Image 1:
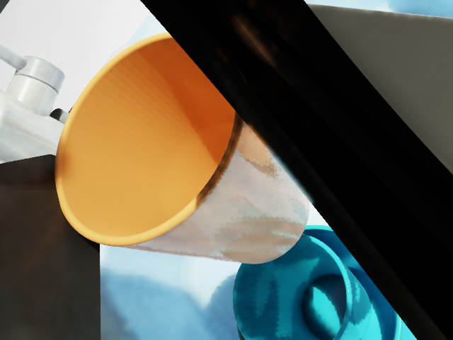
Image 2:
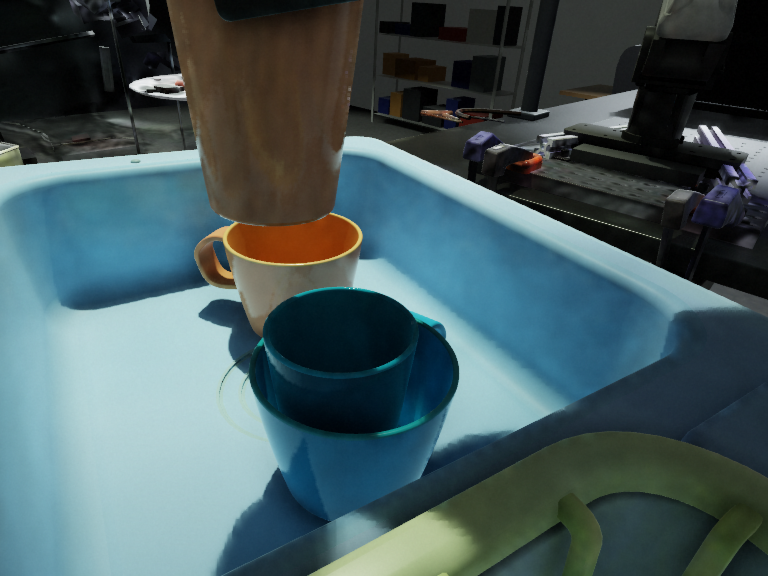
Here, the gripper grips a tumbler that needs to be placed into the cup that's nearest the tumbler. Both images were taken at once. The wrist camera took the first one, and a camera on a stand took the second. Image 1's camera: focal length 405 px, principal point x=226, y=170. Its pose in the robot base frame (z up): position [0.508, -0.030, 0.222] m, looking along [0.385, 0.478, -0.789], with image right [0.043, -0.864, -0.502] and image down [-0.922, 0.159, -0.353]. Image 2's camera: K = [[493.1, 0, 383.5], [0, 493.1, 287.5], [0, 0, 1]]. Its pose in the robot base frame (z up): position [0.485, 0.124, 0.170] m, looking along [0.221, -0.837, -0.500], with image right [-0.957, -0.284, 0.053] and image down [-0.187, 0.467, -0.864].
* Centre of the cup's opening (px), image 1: x=286, y=294
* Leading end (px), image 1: x=258, y=209
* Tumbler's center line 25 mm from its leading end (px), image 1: x=214, y=180
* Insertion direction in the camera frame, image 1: [0.50, 0.35, 0.79]
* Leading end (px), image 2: x=273, y=206
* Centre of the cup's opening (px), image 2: x=341, y=325
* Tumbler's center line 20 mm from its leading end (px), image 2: x=271, y=123
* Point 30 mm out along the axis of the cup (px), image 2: x=343, y=219
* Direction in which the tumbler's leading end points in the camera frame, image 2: [-0.08, 0.88, 0.47]
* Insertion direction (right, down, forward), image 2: [-0.05, 0.86, 0.50]
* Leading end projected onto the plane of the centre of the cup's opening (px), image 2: x=279, y=303
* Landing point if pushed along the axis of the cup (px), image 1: x=296, y=233
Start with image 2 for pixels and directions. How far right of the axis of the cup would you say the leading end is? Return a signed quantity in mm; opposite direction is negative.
-16
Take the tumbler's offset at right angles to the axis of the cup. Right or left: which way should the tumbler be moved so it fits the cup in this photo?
right
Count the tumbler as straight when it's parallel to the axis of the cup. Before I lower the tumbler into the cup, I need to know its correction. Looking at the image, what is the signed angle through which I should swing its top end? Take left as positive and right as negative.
1.6°
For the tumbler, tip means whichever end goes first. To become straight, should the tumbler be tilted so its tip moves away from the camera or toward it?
It should be tilted so its tip moves away from the camera.
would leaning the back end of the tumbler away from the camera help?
no
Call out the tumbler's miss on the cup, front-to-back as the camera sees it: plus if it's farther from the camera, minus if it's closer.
+12 mm
